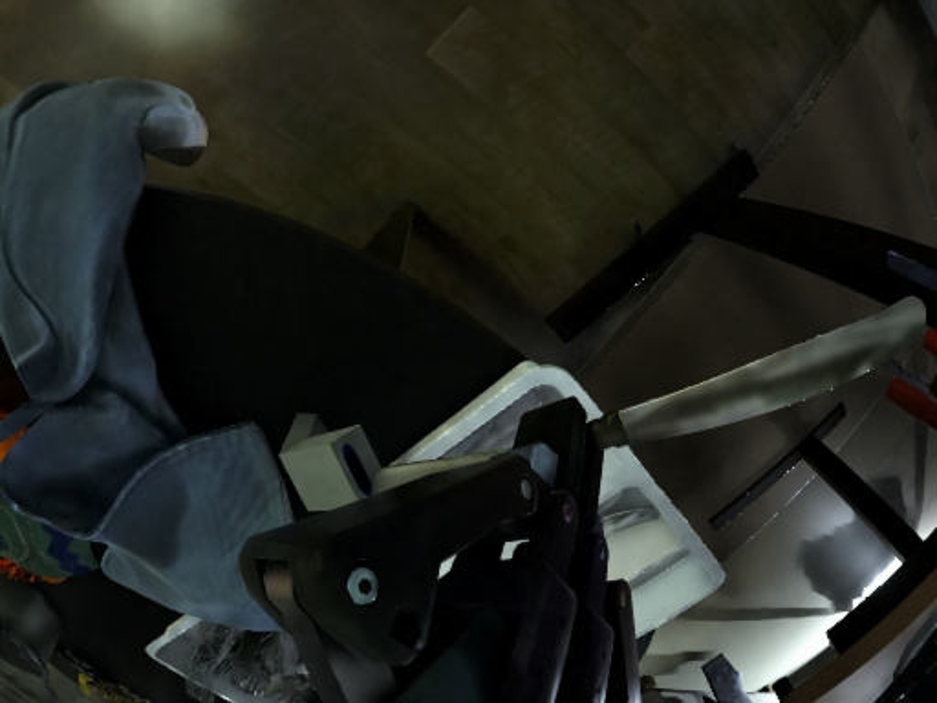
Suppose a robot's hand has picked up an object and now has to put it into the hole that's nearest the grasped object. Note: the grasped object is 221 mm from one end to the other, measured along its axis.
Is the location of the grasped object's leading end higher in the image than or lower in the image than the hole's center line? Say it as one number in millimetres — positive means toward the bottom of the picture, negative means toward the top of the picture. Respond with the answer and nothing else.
+10.9
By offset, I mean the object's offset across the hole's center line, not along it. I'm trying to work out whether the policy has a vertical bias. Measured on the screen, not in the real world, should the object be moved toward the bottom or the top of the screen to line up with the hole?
Top
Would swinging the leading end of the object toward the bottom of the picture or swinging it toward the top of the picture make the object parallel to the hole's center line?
Up
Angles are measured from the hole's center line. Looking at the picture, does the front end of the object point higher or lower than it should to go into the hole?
lower
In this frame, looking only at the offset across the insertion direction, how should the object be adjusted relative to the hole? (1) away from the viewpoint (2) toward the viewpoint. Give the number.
2
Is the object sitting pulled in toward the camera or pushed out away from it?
Pushed out away from the camera, 5.6 mm.
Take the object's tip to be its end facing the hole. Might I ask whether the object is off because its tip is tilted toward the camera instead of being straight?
Yes
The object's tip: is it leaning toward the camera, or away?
toward
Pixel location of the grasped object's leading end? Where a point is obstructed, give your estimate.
[377, 491]
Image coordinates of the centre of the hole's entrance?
[357, 470]
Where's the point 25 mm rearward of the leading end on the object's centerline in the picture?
[414, 483]
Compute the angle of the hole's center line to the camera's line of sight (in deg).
37 deg
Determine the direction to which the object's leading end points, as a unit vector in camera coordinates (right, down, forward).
[-0.77, 0.34, 0.54]
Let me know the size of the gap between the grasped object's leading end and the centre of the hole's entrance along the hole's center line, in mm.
5.4 mm
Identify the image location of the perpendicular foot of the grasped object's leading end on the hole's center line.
[364, 469]
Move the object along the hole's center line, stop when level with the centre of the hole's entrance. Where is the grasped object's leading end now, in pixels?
[370, 492]
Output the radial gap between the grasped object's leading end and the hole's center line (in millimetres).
12.3 mm
